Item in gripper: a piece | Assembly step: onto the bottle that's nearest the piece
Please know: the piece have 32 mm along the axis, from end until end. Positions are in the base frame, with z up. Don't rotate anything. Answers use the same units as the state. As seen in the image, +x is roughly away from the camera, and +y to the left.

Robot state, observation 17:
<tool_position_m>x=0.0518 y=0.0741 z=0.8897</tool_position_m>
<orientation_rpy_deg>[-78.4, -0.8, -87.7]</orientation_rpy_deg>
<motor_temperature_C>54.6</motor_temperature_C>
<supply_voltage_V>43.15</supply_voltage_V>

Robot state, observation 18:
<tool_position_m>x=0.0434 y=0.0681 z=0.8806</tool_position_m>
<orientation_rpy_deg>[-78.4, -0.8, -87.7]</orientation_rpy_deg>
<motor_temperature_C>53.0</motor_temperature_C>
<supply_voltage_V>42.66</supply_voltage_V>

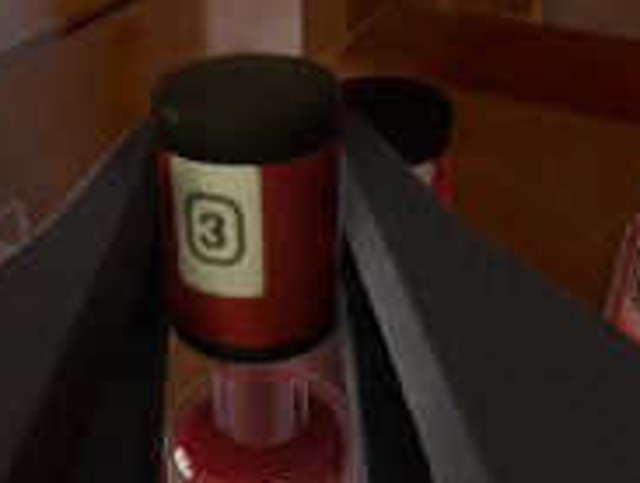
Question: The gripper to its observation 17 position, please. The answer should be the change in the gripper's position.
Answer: x=0.0084 y=0.0060 z=0.0091
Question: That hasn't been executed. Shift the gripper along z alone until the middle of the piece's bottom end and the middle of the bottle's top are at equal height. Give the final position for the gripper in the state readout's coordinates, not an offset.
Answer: x=0.0434 y=0.0681 z=0.8719
